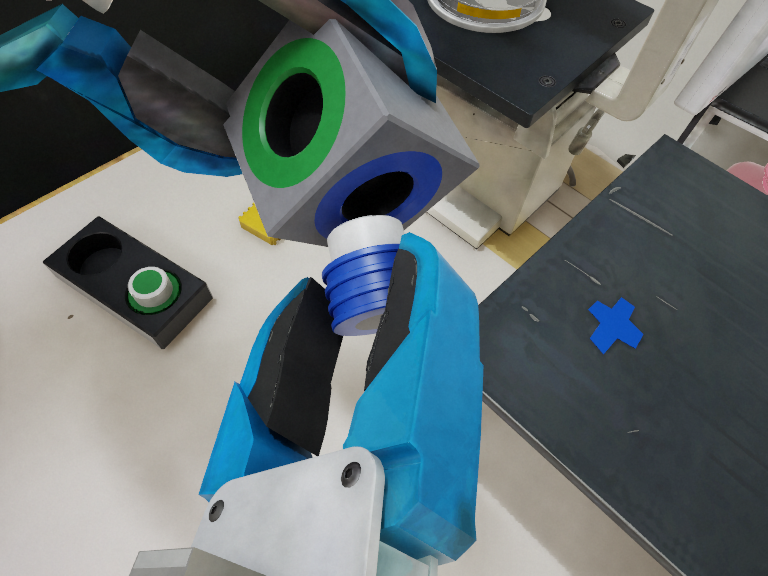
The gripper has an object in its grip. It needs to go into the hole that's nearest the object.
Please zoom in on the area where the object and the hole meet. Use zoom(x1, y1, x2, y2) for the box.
zoom(260, 120, 470, 330)
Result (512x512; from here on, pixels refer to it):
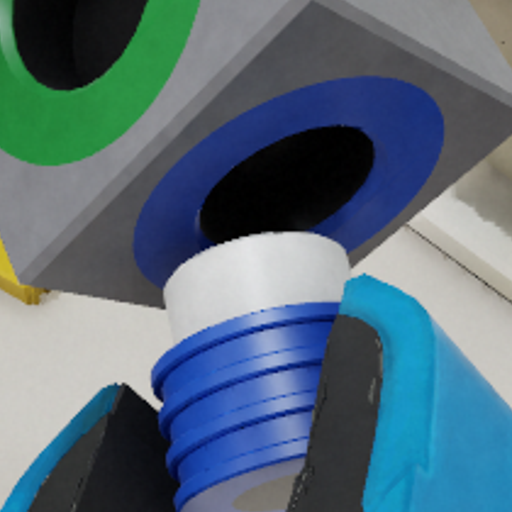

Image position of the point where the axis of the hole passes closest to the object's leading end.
(312, 237)

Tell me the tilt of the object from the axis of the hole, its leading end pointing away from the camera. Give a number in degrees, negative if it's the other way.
-4

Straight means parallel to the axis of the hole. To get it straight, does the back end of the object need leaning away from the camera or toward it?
Toward the camera

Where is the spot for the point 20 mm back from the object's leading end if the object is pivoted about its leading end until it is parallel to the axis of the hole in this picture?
(301, 369)

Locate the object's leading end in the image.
(254, 273)

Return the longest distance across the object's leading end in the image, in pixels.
187

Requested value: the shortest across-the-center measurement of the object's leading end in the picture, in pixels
74

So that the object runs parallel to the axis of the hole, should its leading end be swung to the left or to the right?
left

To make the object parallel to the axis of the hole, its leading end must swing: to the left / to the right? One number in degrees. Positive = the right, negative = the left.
-12

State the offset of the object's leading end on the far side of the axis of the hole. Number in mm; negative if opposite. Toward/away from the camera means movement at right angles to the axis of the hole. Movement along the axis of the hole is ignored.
2.1

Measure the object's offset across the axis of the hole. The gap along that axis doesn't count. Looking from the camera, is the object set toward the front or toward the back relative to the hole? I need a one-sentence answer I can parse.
It is set toward the back.

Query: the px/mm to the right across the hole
5.8

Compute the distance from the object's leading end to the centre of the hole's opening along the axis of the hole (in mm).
8.6

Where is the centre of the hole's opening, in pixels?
(291, 197)

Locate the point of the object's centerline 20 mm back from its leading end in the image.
(279, 381)

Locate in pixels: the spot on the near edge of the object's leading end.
(232, 237)

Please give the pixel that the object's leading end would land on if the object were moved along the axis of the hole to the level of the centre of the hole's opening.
(235, 233)
